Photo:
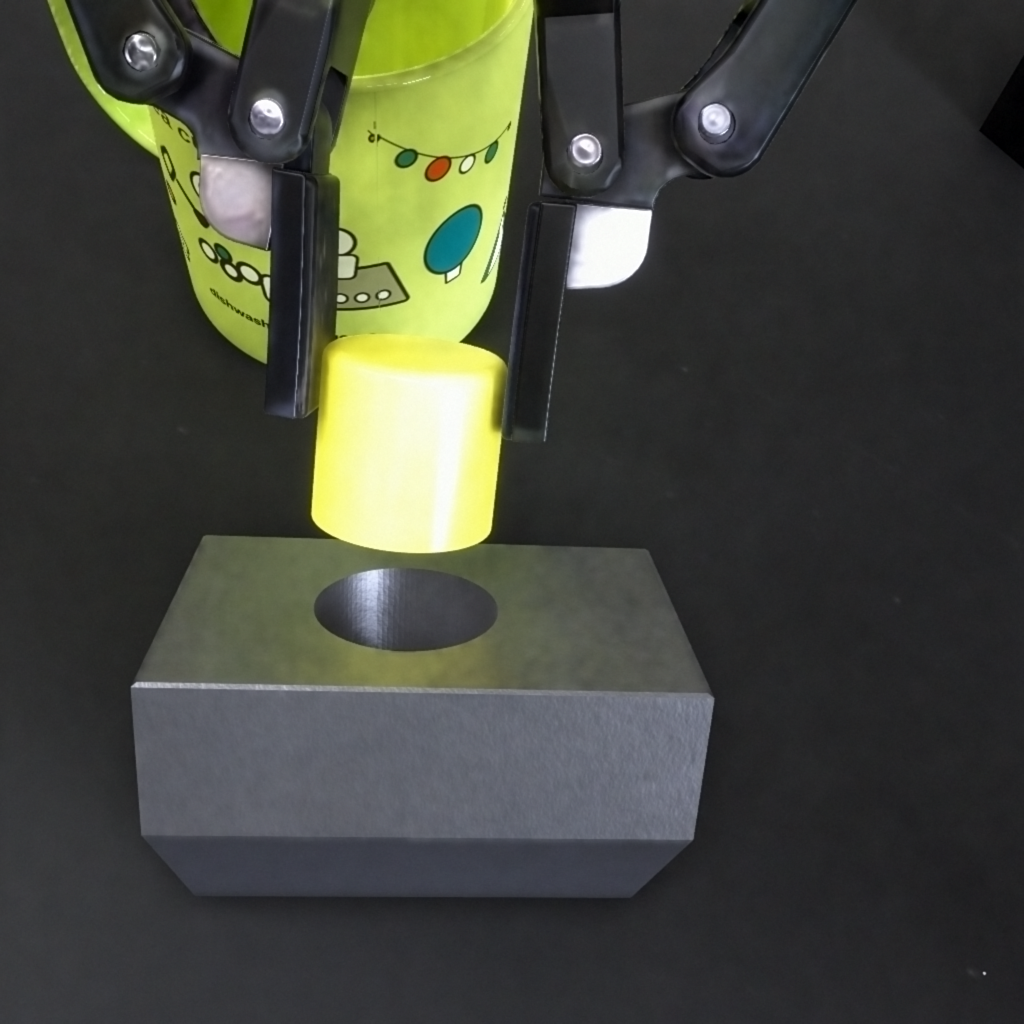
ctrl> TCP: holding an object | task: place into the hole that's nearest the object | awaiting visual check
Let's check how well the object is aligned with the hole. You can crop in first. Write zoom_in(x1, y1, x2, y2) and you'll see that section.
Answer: zoom_in(160, 260, 670, 770)
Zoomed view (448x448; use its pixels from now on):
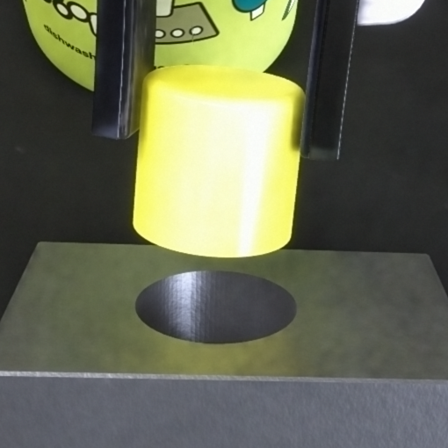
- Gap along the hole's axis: 16.1 mm
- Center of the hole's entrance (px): (216, 304)
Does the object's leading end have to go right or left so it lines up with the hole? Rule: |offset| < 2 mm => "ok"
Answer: ok
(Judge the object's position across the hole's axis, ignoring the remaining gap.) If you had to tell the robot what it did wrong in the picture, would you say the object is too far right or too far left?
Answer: I'd say it's too far left.
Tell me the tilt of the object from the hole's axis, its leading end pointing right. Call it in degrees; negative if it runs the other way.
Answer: -3
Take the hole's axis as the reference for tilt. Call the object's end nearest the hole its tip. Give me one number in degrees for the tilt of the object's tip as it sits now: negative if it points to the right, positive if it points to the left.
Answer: +3°
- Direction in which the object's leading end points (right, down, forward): [-0.12, 0.94, 0.33]
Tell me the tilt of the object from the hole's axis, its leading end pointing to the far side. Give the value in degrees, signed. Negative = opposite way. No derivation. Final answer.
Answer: -2
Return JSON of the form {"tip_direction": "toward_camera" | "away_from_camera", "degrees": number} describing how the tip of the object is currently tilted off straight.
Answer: {"tip_direction": "toward_camera", "degrees": 2}
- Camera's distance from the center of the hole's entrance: 19.8 cm
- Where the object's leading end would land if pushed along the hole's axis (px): (210, 301)
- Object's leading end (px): (212, 227)
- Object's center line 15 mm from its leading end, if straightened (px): (214, 154)
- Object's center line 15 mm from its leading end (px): (219, 154)
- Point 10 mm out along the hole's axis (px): (218, 259)
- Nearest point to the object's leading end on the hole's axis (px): (219, 230)
